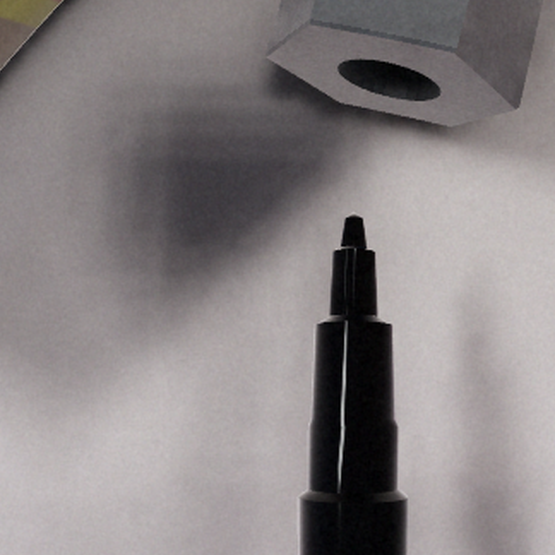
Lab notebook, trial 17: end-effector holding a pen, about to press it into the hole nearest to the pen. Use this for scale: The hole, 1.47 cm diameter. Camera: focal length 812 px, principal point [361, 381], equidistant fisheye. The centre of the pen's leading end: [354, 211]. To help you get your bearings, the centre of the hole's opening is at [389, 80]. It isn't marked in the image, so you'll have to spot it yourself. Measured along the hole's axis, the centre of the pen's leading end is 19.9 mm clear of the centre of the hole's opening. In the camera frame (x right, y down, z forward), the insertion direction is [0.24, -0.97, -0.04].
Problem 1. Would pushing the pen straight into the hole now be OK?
Not yet. Tilt the pen's back end 14 degrees to the left and 5 degrees further from the camera, pivoting on its leading end. Move the pen 3.6 mm further from the camera. Then slide it straight in.
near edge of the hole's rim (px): [393, 63]
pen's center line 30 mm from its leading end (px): [353, 442]
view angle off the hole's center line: 71 degrees
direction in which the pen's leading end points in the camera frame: [0.00, -1.00, 0.03]
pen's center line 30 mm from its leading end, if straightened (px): [298, 433]
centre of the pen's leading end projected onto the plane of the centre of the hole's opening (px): [390, 72]
